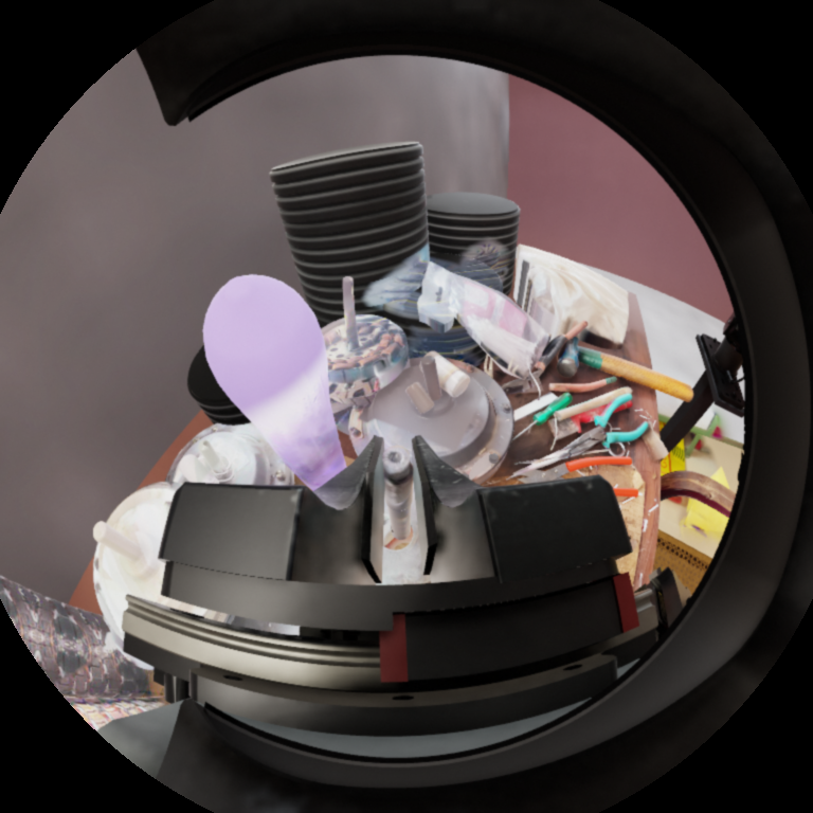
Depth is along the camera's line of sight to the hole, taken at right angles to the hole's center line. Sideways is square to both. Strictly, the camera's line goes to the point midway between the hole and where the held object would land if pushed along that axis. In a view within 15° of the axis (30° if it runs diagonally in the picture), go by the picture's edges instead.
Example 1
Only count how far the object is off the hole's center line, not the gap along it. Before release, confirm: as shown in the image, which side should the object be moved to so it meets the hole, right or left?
Left

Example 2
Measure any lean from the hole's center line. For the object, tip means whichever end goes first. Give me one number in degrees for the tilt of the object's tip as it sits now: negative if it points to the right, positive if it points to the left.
+4.2°

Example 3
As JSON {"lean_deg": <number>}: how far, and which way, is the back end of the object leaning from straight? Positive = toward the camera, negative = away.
{"lean_deg": 1.8}

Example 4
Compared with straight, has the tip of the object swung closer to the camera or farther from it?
farther
